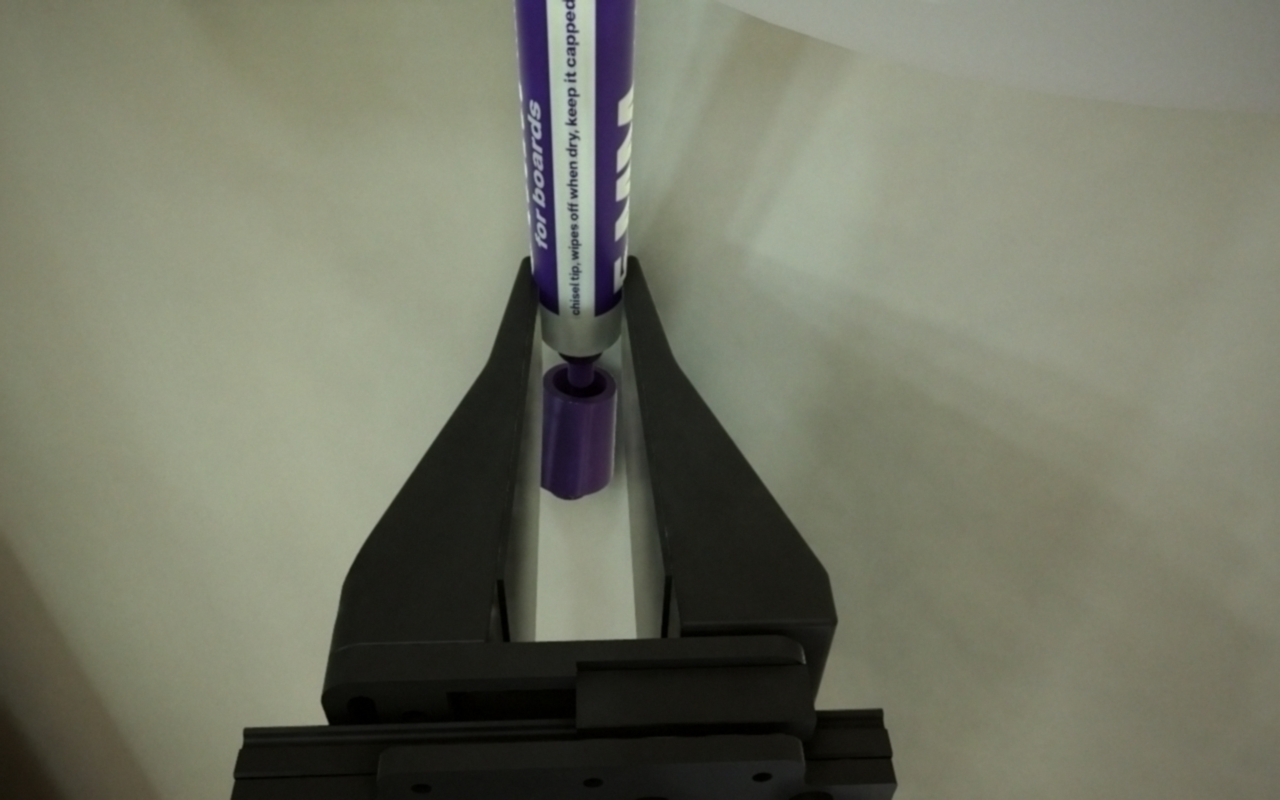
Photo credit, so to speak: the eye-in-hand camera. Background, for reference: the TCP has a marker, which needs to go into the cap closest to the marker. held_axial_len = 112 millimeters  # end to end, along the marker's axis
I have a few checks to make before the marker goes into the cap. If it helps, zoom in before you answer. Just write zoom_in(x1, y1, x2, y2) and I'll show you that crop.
zoom_in(440, 230, 670, 460)
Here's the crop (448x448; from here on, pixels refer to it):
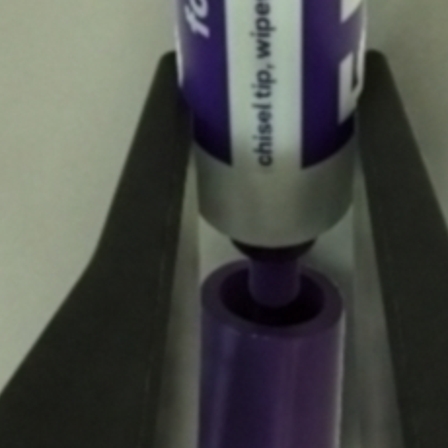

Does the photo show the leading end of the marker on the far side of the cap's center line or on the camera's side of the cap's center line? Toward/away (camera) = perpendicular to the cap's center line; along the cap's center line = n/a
camera's side

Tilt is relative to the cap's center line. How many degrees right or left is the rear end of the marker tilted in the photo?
4° left.

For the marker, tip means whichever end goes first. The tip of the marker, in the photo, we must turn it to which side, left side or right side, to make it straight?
left
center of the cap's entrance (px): (272, 295)
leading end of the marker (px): (274, 298)
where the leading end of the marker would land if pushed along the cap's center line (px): (273, 308)
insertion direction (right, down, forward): [-0.12, 0.81, 0.57]
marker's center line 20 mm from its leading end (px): (272, 175)
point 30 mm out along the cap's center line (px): (300, 39)
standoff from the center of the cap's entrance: 1 mm
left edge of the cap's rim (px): (218, 289)
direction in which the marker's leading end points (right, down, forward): [-0.04, 0.58, 0.82]

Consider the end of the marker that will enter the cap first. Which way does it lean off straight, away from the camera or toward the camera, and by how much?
Away from the camera, 20°

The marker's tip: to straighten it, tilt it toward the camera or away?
Toward, by 20°.
